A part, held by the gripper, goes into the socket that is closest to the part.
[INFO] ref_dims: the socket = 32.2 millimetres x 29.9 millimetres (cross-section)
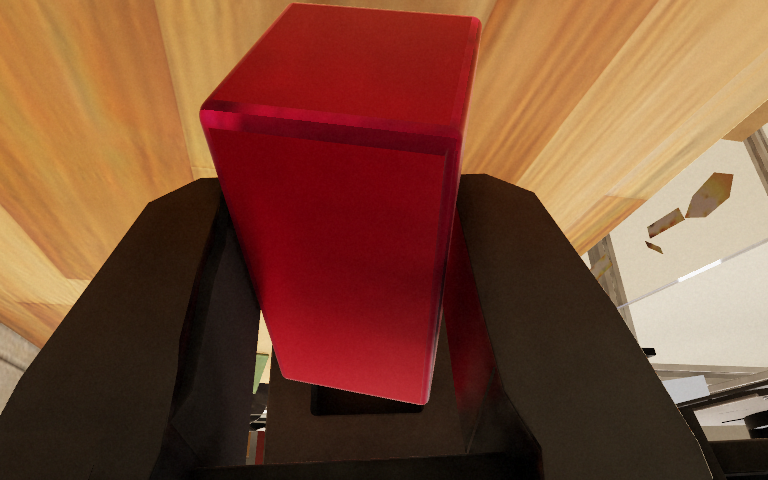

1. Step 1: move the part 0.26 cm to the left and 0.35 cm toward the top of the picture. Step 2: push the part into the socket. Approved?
No. Tilt the part's tail end 15 degrees toward the bottom of the picture, pivoting on its leading end. Twist it 13 degrees anticlockwise, as seen from its tail end. Then make that move, and slide it straight in.

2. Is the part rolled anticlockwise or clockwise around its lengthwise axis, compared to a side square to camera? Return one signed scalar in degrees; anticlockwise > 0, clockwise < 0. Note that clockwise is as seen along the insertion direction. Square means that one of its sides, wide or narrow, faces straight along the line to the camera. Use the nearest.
-15

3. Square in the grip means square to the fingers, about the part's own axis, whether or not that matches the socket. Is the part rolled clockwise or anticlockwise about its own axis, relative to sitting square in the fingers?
Clockwise

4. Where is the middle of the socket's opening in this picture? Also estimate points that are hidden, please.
(366, 353)

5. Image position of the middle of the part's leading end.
(370, 327)

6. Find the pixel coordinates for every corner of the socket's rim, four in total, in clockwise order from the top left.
(314, 299), (417, 296), (424, 412), (310, 415)

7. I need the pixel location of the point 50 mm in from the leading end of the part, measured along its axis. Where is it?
(360, 126)

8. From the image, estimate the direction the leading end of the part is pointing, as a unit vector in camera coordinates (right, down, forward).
[0.01, 0.68, 0.73]

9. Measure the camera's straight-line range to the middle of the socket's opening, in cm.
14.0 cm

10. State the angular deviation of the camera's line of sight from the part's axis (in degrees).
33 degrees

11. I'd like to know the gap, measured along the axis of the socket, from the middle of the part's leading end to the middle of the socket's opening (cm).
3.41 cm

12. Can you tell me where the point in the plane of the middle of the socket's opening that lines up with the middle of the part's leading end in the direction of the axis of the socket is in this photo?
(375, 366)

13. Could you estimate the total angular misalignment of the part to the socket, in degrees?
15 degrees
